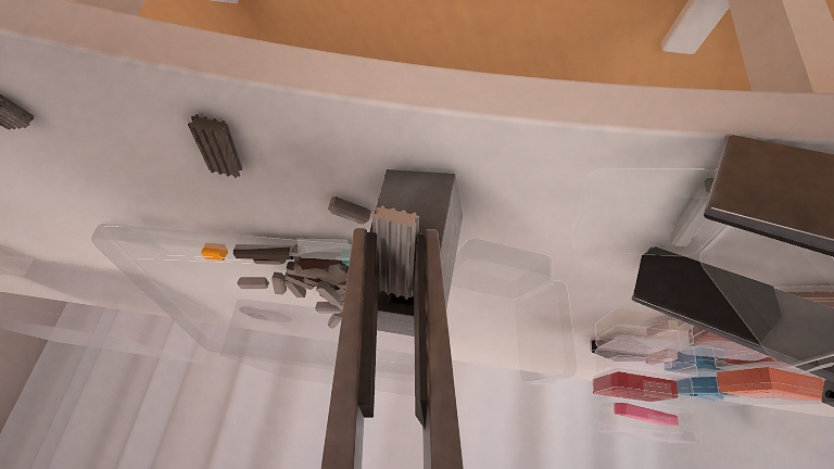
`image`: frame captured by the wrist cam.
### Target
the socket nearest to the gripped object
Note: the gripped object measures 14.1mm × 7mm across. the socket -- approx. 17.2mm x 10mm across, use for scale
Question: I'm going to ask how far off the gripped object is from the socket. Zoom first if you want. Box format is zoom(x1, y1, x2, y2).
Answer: zoom(300, 200, 450, 350)
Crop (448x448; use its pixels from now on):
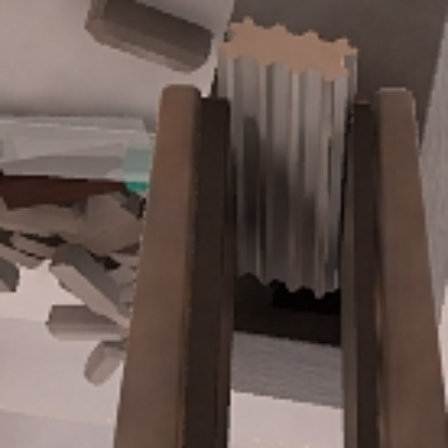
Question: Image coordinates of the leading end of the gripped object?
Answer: [285, 266]
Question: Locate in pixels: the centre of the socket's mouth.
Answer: [292, 270]
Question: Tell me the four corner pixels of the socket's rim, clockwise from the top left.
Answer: [237, 226], [364, 242], [349, 318], [219, 299]
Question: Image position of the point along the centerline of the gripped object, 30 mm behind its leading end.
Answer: [287, 90]
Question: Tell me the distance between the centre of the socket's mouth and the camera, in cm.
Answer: 16.1 cm
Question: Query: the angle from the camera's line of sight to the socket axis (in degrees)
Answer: 23.1°
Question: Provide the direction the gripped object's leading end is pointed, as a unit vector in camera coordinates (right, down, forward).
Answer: [-0.04, 0.72, 0.69]
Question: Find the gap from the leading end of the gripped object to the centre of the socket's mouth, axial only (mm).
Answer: 3.3 mm
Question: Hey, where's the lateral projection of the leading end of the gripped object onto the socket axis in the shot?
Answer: [286, 262]
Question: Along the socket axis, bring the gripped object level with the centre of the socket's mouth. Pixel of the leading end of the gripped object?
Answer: [290, 274]
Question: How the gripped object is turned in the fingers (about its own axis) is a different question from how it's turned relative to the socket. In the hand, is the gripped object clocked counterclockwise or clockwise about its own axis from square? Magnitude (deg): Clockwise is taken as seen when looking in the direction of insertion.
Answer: clockwise, 16.9°
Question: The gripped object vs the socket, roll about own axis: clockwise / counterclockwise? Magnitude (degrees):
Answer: clockwise, 2.4°
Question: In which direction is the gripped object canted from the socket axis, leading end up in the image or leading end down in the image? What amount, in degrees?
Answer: down, 19.7°
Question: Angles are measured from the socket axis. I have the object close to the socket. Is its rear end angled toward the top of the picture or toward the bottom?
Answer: Top
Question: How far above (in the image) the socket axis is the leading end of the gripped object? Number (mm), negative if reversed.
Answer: -0.5
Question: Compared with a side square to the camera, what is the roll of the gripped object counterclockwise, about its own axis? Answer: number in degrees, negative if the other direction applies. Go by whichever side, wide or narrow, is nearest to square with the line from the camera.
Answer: -17.0
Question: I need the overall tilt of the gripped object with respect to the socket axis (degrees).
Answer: 23.6°
